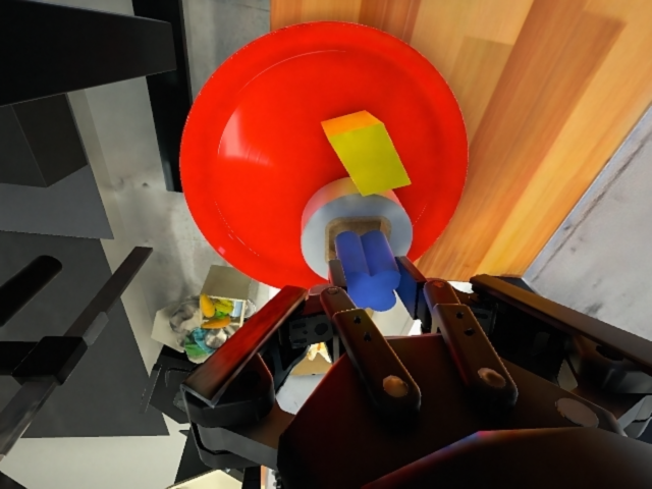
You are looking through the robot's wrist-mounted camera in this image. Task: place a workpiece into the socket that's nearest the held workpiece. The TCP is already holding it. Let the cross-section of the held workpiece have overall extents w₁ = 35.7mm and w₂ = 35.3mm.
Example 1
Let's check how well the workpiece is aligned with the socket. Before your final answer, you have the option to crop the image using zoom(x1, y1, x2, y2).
zoom(300, 180, 430, 310)
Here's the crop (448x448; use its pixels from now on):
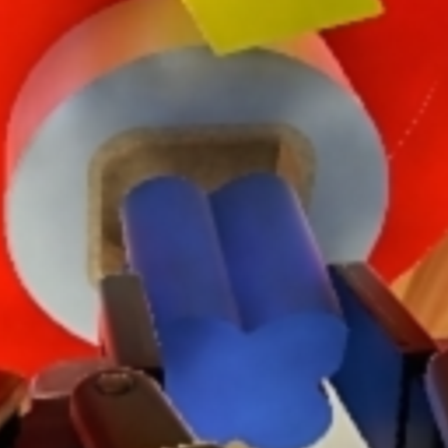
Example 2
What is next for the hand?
Shift the workpiece 4 mm to the near side. Then guide it straight in.
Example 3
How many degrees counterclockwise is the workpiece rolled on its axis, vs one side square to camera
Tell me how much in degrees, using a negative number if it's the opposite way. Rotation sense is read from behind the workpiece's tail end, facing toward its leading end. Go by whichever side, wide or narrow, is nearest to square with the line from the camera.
-16
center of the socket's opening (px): [198, 221]
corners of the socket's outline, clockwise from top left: [102, 138], [308, 134], [281, 294], [98, 300]
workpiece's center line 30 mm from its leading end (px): [231, 350]
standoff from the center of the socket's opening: 3 mm
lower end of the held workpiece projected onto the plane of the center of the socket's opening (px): [202, 235]
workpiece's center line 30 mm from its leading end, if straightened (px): [232, 348]
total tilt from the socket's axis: 1 degree
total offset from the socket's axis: 4 mm
